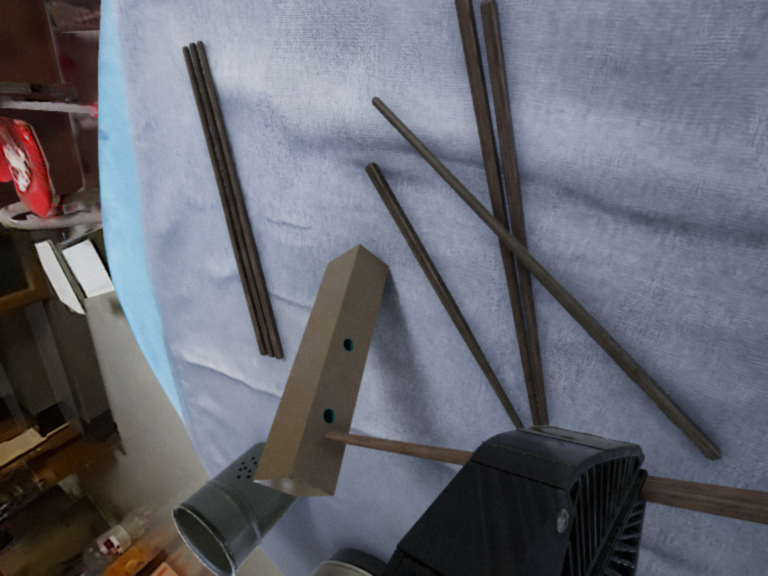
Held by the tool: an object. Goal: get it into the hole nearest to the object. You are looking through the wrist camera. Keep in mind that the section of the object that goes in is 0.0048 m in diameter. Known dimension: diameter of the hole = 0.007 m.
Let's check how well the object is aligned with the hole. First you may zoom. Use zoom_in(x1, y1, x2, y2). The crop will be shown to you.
zoom_in(270, 370, 370, 470)
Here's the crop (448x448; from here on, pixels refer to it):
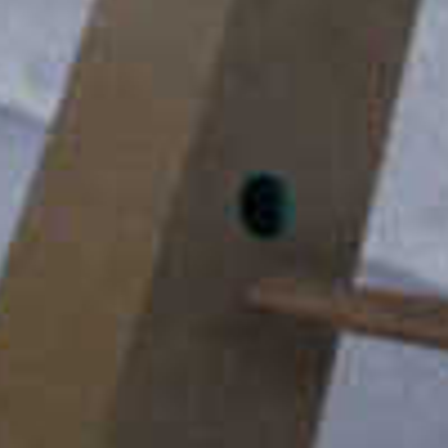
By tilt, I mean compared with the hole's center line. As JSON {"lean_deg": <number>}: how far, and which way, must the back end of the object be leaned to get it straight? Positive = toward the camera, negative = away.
{"lean_deg": 5.4}
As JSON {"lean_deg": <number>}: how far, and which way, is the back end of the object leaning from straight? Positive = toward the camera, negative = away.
{"lean_deg": -5.4}
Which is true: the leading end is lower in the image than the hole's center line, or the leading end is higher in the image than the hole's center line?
Lower
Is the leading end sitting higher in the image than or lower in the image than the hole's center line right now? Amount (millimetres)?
8.9 mm lower
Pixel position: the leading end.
(260, 293)
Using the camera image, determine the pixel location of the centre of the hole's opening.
(265, 206)
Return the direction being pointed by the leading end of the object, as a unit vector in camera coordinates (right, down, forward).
[-0.77, 0.10, 0.63]
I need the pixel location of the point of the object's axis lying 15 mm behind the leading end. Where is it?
(362, 310)
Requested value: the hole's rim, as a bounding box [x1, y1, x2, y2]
[239, 173, 291, 239]
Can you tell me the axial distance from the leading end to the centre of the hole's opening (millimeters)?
3.9
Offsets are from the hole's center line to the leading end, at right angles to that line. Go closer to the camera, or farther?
Farther.
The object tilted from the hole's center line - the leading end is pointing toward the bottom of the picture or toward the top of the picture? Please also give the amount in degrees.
12.8 deg up
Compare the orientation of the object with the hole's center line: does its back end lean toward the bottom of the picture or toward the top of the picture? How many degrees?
12.8 deg down
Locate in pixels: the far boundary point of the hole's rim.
(290, 201)
